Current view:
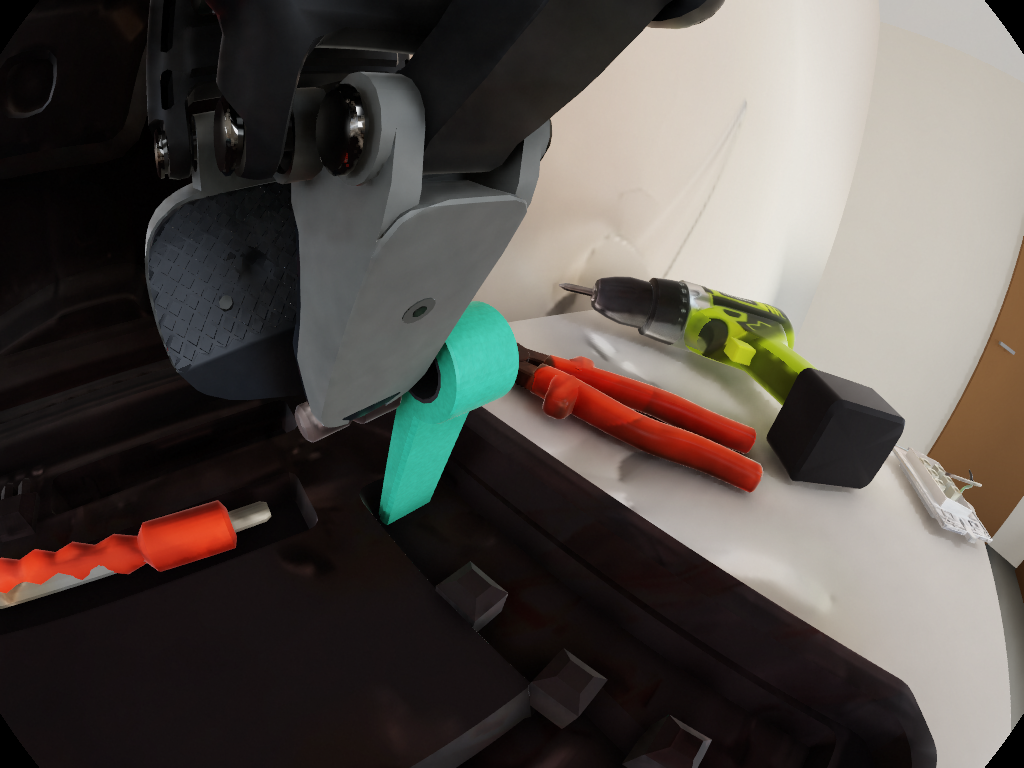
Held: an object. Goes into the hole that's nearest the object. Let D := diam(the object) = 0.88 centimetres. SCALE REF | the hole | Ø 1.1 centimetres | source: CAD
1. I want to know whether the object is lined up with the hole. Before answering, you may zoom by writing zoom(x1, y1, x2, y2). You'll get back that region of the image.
zoom(230, 270, 460, 500)
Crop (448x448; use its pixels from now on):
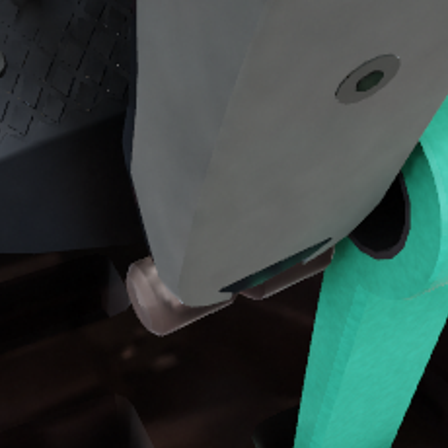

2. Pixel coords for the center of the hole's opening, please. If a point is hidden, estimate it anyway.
(367, 195)

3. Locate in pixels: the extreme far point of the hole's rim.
(336, 205)

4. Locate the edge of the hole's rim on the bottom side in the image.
(385, 252)

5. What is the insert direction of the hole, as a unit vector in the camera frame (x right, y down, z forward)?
[0.65, -0.27, 0.72]

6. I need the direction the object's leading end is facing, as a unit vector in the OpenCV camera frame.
[0.66, -0.35, 0.67]

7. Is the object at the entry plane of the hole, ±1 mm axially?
Yes

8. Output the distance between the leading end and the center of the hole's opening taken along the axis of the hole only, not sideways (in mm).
0.8

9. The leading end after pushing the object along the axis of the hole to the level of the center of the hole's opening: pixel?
(321, 222)

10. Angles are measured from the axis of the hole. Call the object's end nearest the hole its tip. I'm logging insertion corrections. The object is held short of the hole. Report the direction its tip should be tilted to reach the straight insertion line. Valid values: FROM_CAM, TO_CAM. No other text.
FROM_CAM

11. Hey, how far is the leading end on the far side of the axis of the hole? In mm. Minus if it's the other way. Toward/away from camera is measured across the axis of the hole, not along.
9.4

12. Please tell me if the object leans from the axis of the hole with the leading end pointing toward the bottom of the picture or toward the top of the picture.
Up

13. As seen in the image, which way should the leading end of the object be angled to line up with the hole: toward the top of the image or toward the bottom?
bottom

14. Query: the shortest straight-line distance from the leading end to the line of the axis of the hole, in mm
9.5
